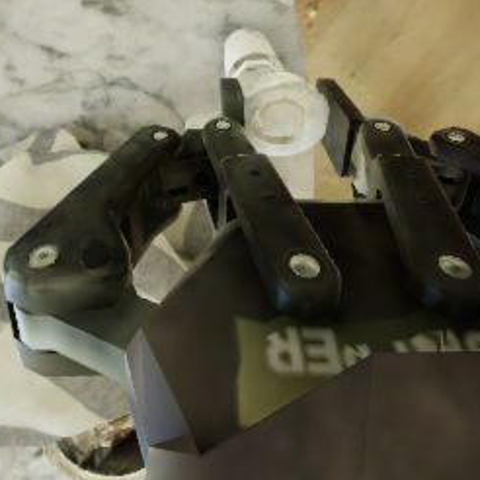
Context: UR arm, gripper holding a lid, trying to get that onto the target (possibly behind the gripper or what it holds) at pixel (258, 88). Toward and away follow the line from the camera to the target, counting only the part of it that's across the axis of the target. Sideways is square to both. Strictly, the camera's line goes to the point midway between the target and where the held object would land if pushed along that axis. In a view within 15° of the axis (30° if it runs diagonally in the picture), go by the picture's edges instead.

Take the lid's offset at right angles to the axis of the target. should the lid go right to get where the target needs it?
no
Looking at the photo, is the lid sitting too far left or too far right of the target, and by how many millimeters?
Too far right, 5.6 mm
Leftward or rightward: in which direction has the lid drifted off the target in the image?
Rightward
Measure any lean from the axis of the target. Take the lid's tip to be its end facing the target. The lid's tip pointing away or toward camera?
toward
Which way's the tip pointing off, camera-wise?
Toward the camera.
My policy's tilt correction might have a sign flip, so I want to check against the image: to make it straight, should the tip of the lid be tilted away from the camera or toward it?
The tip should be tilted away from the camera.
